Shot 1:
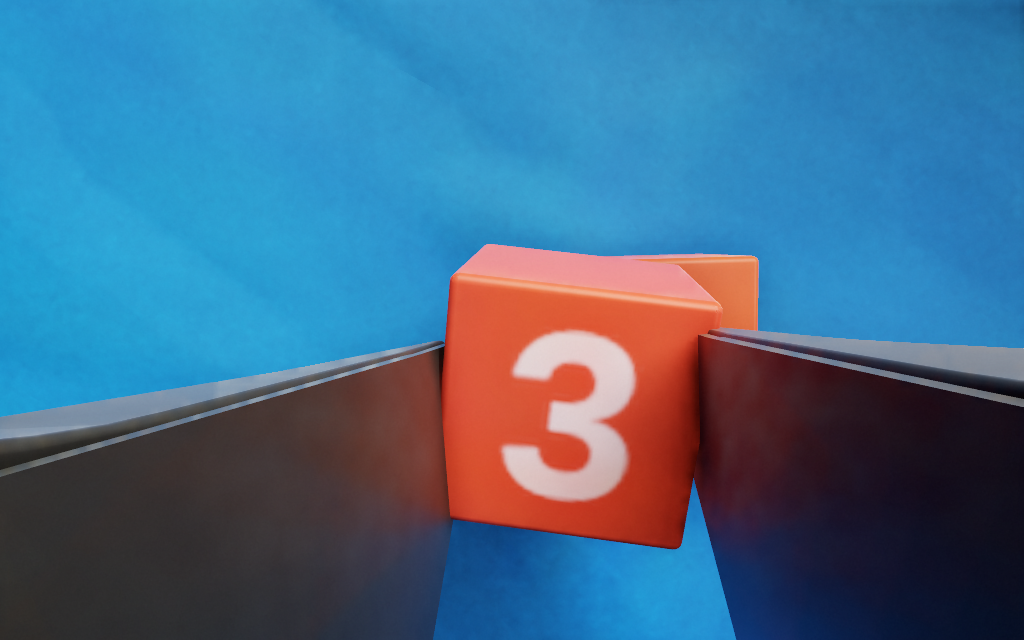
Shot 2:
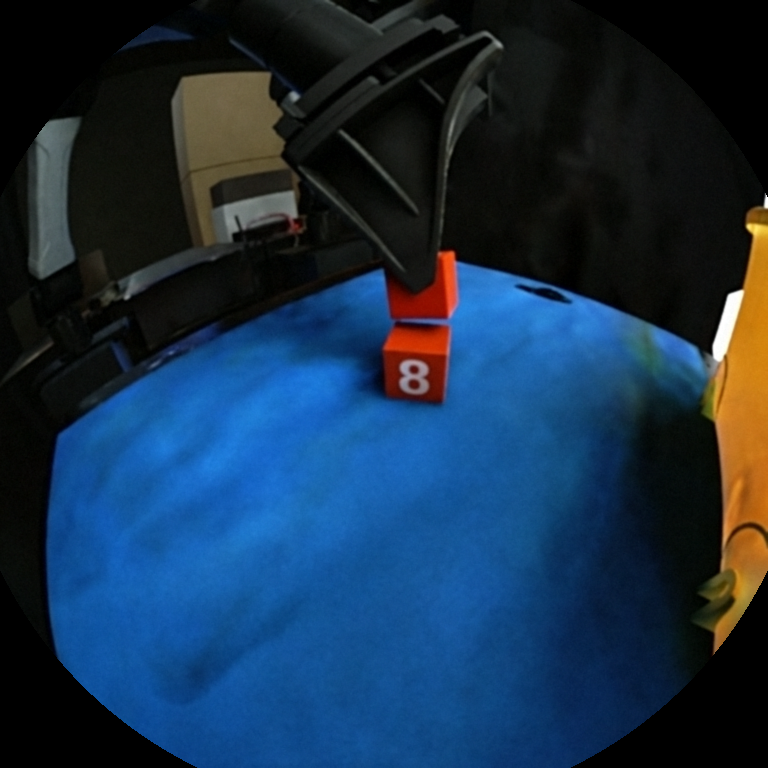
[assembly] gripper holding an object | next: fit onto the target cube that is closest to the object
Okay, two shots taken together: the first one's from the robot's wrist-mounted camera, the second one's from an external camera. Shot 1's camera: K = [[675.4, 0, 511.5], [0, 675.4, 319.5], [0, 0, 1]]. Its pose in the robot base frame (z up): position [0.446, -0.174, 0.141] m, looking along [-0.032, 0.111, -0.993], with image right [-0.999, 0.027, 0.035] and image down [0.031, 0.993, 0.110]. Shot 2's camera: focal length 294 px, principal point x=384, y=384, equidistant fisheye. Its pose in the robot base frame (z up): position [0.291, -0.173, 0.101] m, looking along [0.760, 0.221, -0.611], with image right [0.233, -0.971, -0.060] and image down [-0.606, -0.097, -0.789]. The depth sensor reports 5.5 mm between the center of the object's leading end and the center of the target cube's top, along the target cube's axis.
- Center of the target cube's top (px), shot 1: x=670, y=349
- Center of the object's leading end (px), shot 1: x=570, y=348
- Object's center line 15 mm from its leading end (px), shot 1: x=569, y=378
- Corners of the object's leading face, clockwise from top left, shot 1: x=483, y=242, x=682, y=264, x=652, y=449, x=467, y=425
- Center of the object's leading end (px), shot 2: x=426, y=311
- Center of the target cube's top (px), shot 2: x=418, y=335
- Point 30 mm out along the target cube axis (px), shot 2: x=418, y=276
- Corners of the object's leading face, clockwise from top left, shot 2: x=389, y=320, x=407, y=304, x=458, y=303, x=448, y=320
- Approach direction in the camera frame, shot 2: [0.06, 0.79, 0.61]
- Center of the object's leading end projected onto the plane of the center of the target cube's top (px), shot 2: x=426, y=320
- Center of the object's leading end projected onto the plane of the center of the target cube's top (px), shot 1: x=566, y=343
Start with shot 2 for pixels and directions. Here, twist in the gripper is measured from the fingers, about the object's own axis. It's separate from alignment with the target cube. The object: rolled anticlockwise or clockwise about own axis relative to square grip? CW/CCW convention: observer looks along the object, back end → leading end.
Clockwise
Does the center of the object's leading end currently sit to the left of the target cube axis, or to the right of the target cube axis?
Right
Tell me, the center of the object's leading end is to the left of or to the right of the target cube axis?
Right
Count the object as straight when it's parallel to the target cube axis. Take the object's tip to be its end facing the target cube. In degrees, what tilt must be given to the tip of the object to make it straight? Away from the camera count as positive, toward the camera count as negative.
+8°
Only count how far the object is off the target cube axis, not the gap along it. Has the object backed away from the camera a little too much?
Yes
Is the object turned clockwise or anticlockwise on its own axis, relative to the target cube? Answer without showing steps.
Clockwise
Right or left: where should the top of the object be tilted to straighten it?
right
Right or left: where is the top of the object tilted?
left
